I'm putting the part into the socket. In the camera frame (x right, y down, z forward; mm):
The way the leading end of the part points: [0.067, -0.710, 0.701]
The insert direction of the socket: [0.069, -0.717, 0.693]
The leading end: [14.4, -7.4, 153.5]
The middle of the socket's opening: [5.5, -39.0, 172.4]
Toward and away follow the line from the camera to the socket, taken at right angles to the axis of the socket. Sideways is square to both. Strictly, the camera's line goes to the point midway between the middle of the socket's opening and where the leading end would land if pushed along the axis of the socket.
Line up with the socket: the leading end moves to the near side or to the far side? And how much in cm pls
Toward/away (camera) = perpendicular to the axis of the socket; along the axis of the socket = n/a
0.85 cm to the near side
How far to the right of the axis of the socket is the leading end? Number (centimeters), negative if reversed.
1.13
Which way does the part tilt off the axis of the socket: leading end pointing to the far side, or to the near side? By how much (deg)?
1 deg to the far side
